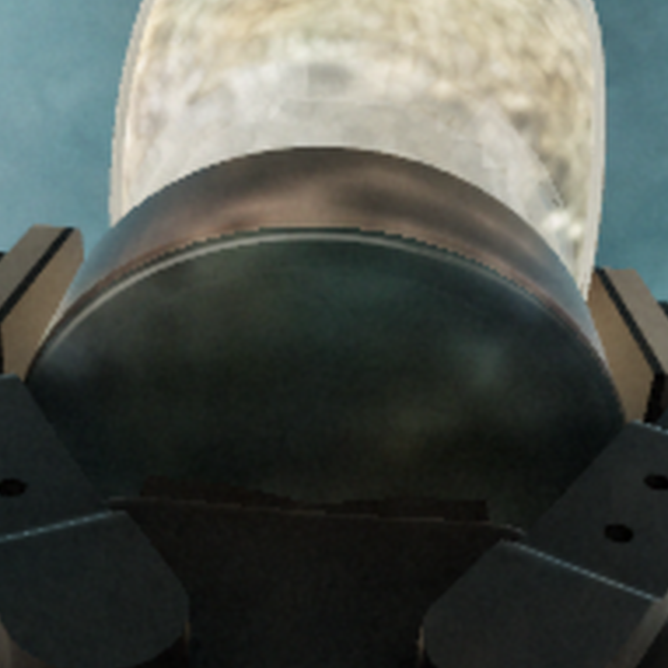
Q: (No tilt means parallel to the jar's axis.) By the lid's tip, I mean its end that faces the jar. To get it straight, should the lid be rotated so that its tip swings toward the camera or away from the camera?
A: Toward the camera
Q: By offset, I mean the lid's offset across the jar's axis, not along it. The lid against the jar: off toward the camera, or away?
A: away
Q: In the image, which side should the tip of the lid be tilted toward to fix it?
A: Right
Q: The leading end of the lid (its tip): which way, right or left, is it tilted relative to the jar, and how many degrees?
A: Left, 3.4°
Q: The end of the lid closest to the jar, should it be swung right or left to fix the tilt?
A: It should be swung right.
